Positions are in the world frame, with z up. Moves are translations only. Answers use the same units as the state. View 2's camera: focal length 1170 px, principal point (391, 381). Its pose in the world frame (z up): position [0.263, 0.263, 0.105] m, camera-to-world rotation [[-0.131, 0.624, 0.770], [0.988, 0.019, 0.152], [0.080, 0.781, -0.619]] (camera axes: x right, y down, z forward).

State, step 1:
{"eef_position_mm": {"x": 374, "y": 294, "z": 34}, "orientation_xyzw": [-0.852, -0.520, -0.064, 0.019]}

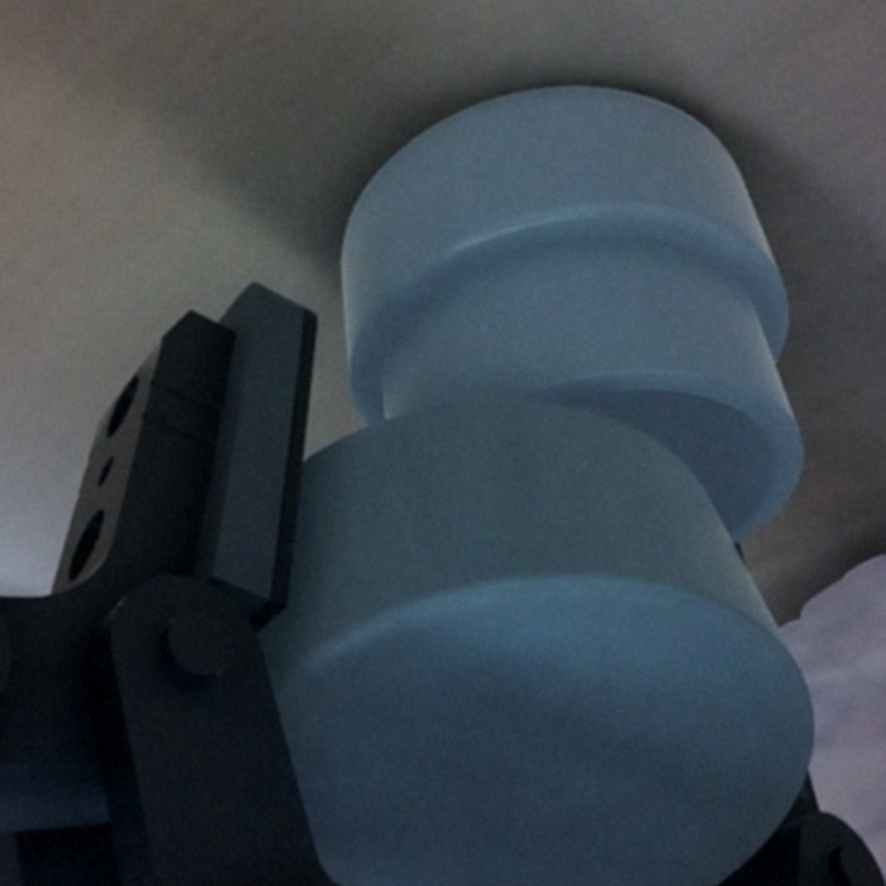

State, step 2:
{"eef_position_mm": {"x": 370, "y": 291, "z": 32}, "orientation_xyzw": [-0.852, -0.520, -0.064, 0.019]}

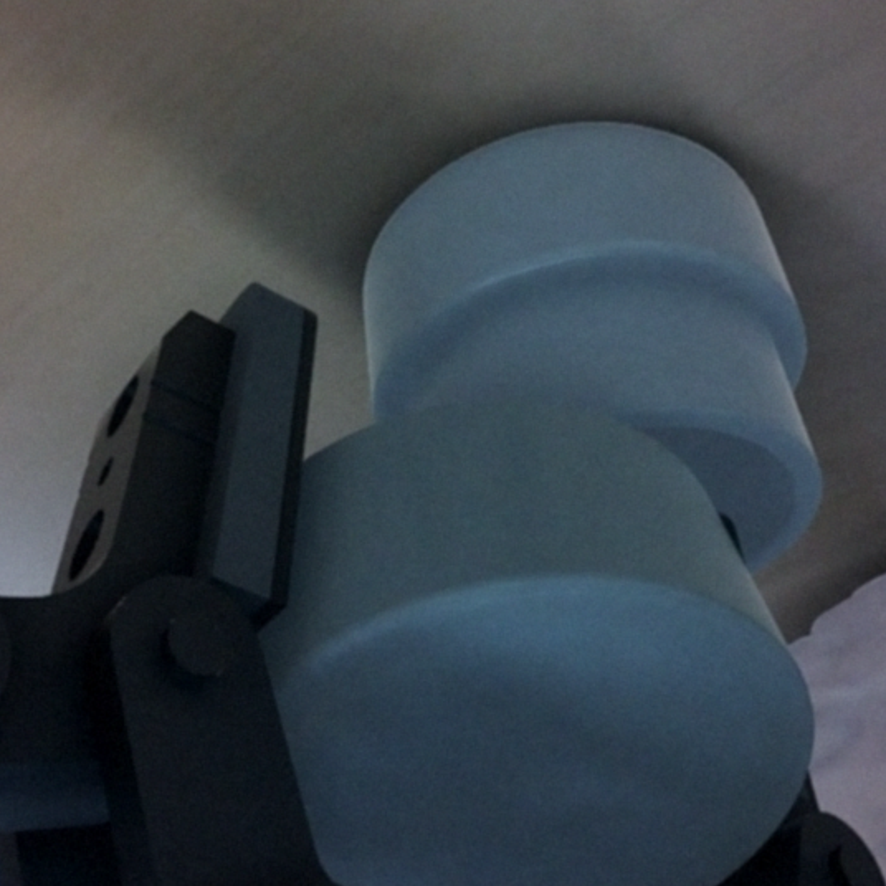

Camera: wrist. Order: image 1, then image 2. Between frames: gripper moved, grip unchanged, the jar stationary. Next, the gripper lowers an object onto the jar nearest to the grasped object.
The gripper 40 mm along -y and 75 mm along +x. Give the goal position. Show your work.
Now at {"x": 370, "y": 291, "z": 32}
Move by {"x": 75, "y": -40, "z": 0}
x: 370 + 75 = 445
y: 291 - 40 = 251
z: 32 + 0 = 32
=> {"x": 445, "y": 251, "z": 32}
